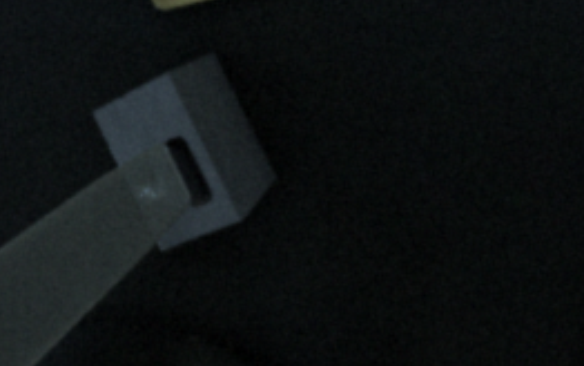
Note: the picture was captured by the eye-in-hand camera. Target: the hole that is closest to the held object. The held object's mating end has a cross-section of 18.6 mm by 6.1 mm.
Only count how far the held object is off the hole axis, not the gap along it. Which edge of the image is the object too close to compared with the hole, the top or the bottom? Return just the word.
top
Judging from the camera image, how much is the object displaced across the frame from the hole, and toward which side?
1.3 mm toward the left
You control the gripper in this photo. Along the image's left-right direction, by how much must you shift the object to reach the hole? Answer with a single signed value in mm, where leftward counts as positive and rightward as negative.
-1.3 mm
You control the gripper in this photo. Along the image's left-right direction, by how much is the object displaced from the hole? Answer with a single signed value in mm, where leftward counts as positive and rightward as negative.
+1.3 mm
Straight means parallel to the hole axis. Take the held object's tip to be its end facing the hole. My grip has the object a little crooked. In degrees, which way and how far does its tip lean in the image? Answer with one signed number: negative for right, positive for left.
4°
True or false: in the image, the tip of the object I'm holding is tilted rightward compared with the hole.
False
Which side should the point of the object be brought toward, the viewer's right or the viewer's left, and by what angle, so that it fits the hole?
The viewer's right, 4°
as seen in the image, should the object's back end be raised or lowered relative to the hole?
it should be lowered.
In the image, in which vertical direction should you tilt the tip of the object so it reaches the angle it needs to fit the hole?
Up
